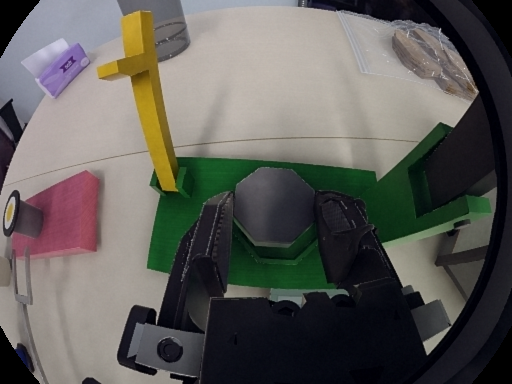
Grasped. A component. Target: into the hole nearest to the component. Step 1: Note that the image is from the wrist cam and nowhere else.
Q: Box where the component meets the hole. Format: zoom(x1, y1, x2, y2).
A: zoom(130, 130, 320, 320)
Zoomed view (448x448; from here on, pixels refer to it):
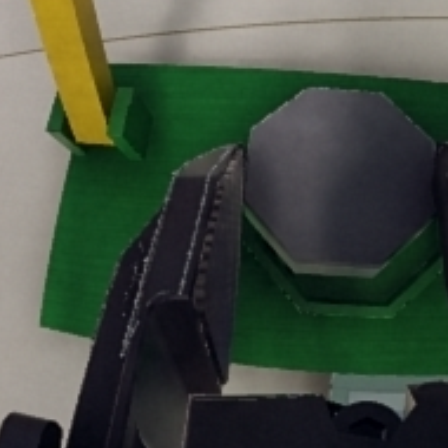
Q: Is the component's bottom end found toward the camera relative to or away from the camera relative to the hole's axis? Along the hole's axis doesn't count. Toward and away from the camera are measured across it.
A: Away
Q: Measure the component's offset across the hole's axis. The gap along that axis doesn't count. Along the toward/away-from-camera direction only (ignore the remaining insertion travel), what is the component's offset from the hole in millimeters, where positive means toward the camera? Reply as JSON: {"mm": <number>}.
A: {"mm": -3}
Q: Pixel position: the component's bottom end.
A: (338, 188)
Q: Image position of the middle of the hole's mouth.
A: (353, 209)
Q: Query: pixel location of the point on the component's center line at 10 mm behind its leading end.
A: (342, 172)
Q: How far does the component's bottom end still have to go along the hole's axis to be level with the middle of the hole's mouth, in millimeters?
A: Hard to tell from nearly end-on: roughly 0 to 12 mm. A look from the side would help.
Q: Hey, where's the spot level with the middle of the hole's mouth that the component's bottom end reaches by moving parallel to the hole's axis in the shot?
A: (337, 193)
